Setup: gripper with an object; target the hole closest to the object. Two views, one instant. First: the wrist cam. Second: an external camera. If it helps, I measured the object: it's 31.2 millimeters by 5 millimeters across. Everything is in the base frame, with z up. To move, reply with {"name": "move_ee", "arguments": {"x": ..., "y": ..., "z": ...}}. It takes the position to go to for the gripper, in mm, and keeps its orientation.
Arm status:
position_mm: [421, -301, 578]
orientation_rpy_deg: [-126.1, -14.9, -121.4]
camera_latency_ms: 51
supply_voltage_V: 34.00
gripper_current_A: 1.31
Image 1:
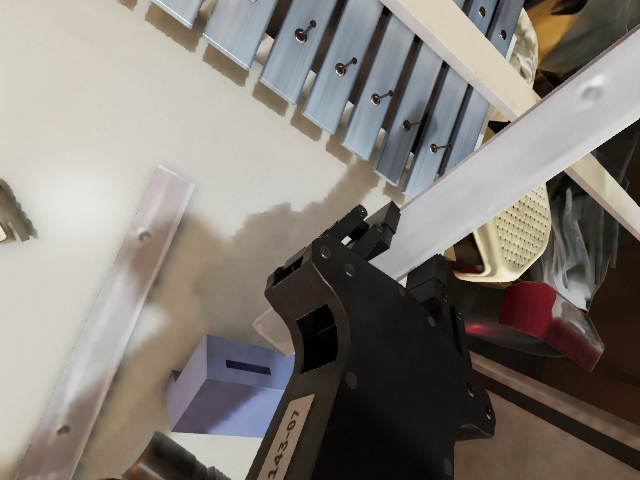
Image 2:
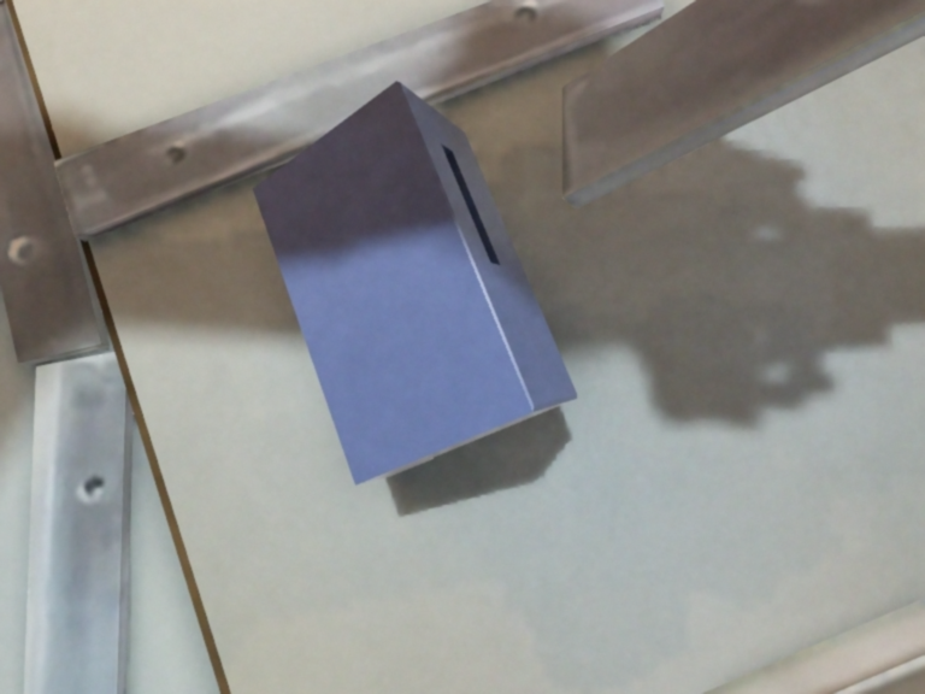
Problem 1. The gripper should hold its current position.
{"name": "move_ee", "arguments": {"x": 421, "y": -301, "z": 578}}
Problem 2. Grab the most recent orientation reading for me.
[-126.1, -14.9, -121.4]
